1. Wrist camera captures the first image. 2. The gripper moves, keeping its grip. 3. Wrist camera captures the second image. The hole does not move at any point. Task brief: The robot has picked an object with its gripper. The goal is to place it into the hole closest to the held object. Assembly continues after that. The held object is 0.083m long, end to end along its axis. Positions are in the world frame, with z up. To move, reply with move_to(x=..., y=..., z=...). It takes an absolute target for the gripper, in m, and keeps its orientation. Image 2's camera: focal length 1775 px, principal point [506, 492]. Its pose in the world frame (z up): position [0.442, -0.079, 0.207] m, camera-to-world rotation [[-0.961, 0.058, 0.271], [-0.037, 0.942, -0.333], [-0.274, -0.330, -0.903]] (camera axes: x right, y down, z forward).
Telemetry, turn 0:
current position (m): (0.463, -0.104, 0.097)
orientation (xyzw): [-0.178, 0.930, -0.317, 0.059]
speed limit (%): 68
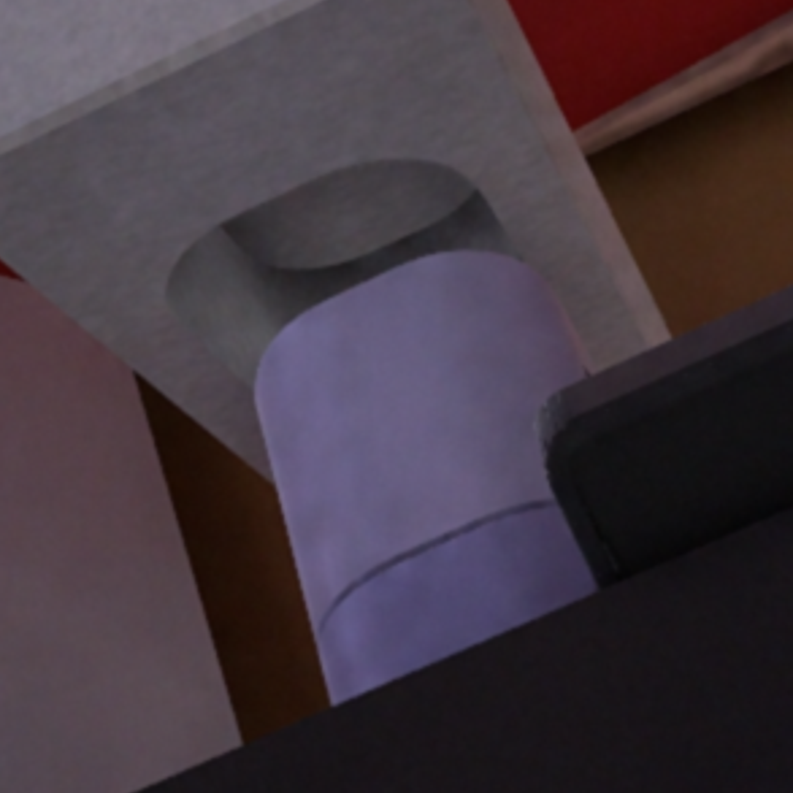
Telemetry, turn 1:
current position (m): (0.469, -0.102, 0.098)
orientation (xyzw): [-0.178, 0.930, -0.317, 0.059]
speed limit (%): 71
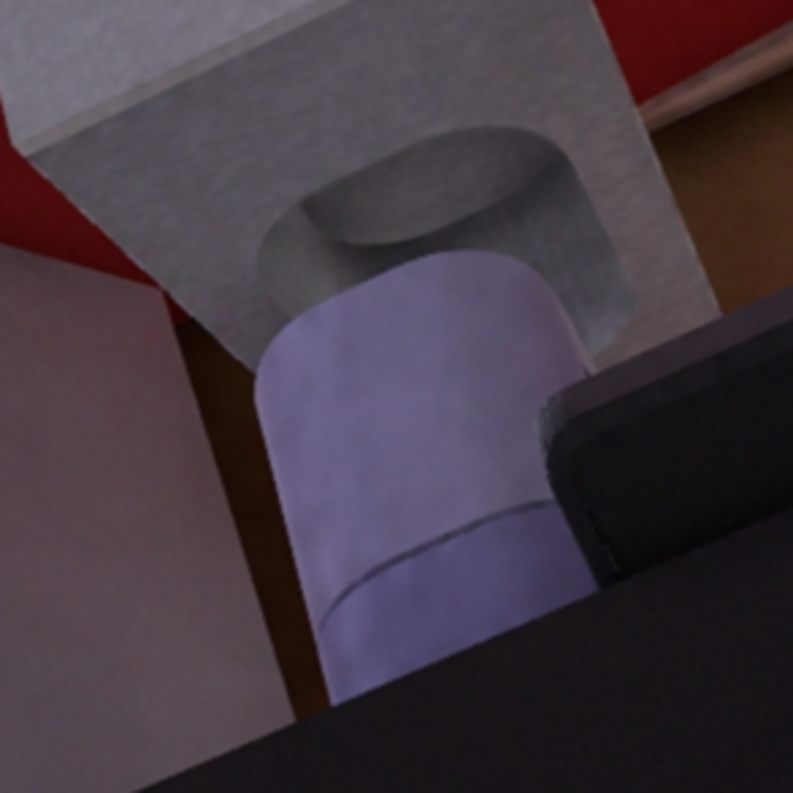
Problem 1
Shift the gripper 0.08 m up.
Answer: move_to(x=0.469, y=-0.102, z=0.178)

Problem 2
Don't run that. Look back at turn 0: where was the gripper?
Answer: (0.463, -0.104, 0.097)

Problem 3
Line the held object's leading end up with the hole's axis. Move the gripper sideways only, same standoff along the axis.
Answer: move_to(x=0.466, y=-0.103, z=0.097)

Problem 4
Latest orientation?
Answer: [-0.178, 0.930, -0.317, 0.059]
